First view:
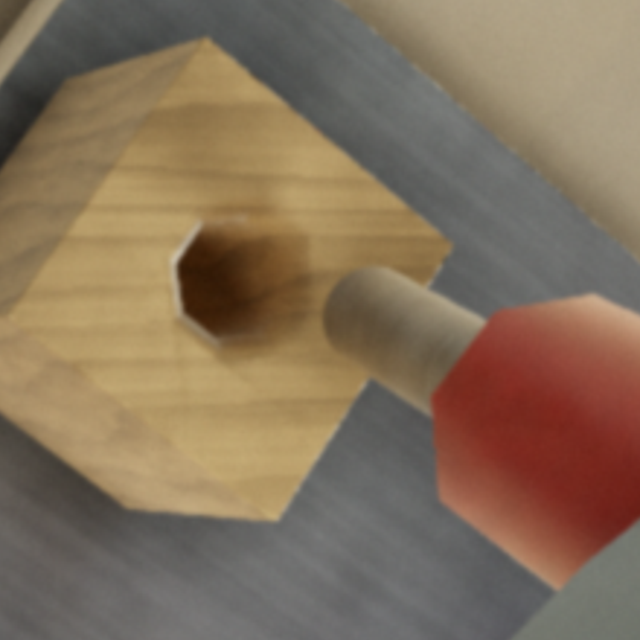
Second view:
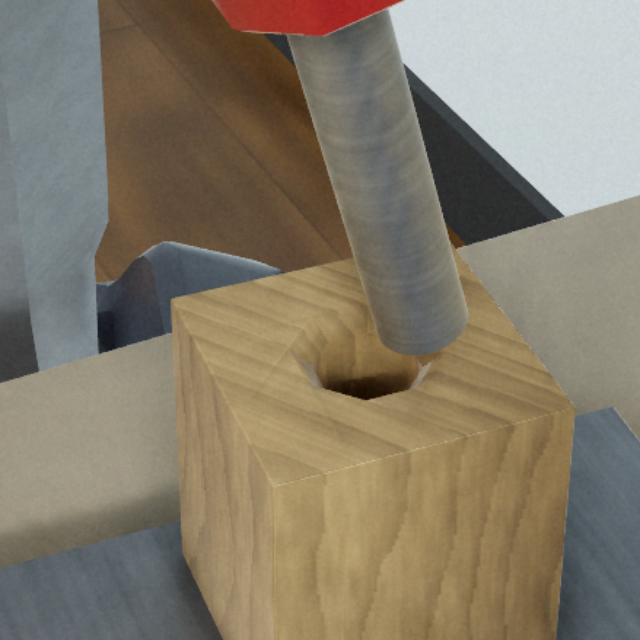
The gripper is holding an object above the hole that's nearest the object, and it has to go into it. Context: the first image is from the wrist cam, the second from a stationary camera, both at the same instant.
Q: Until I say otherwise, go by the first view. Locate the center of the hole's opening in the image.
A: [241, 278]
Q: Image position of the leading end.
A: [368, 314]
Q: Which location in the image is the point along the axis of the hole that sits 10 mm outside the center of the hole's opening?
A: [290, 273]
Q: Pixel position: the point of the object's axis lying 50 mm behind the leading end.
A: [605, 457]
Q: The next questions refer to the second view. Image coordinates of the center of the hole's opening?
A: [366, 350]
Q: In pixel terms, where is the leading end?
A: [423, 325]
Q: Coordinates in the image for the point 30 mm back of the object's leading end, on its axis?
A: [351, 70]
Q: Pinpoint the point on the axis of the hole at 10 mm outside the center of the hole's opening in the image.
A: [368, 265]
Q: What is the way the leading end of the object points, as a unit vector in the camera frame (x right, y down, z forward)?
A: [0.19, 0.76, 0.62]
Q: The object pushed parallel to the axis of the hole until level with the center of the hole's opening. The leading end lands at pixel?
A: [421, 397]
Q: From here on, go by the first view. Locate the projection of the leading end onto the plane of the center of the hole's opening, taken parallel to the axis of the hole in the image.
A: [325, 317]
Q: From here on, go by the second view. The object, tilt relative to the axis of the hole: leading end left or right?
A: right
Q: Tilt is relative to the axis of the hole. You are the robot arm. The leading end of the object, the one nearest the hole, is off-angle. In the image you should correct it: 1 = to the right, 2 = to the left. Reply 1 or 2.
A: 2
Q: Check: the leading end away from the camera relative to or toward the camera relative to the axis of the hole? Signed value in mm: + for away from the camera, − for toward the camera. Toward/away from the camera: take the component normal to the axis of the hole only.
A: -6.9
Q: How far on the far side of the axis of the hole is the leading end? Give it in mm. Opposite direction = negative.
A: -6.9
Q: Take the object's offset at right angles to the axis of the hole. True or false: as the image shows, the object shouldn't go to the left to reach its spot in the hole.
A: False
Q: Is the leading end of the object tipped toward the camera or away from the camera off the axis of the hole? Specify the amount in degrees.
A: away, 7 degrees
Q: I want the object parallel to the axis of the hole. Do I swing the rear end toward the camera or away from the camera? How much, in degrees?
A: away, 7 degrees
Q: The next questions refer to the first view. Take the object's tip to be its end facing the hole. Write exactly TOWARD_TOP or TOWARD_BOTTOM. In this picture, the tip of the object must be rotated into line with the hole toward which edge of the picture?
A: TOWARD_BOTTOM
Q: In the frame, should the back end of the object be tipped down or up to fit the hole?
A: up
